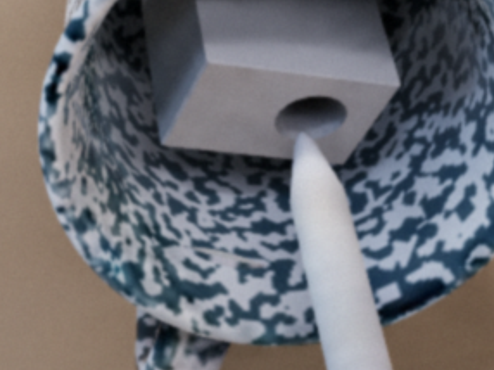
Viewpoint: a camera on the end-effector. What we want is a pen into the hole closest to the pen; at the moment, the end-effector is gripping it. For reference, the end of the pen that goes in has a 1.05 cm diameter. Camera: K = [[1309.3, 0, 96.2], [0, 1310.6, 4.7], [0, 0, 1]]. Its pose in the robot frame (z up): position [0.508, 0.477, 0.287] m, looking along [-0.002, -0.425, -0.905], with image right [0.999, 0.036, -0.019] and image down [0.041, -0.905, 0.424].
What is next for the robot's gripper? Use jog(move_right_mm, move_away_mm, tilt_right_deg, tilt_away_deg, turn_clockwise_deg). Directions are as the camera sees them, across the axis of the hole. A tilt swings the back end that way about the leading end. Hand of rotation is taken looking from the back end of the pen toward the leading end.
jog(2.3, -2.9, -1, 6, 0)

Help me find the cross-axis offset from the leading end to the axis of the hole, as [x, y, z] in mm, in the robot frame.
[1.4, 3.3, 1.2]

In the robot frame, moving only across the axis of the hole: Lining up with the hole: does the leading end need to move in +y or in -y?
+y
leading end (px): [302, 134]
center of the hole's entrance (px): [310, 118]
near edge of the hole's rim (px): [306, 97]
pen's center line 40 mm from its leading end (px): [343, 305]
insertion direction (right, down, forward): [-0.08, -0.74, 0.66]
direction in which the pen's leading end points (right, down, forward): [-0.07, -0.68, 0.73]
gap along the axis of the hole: 1 mm
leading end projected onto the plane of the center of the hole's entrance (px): [301, 129]
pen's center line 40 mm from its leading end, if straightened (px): [343, 317]
